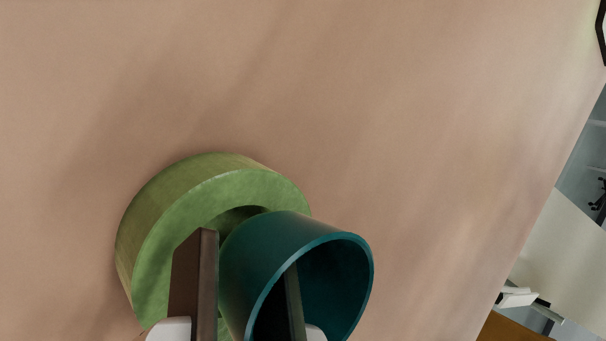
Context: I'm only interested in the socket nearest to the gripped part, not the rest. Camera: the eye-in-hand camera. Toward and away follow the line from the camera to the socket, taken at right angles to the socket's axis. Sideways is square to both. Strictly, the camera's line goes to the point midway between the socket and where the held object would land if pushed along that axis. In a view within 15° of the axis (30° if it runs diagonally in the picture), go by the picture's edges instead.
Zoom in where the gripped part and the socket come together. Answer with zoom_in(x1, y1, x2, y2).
zoom_in(110, 51, 400, 341)
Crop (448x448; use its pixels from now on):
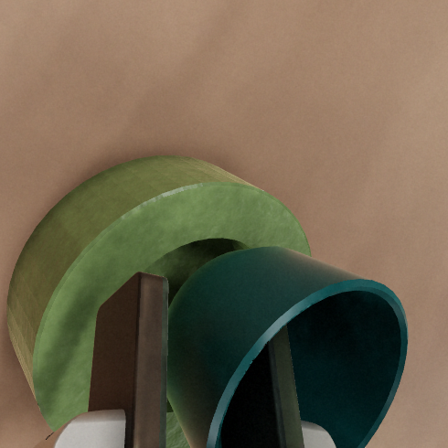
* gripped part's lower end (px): (228, 315)
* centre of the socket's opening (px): (198, 327)
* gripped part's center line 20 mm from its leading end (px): (265, 349)
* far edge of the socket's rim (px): (244, 369)
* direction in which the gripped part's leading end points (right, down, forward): [-0.62, -0.29, 0.73]
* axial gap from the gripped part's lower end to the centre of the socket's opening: 7.3 mm
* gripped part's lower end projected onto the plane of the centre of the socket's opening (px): (216, 304)
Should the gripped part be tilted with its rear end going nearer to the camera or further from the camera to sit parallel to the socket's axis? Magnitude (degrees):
0 deg
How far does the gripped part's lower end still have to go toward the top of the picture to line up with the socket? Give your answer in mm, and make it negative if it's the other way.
-8.9
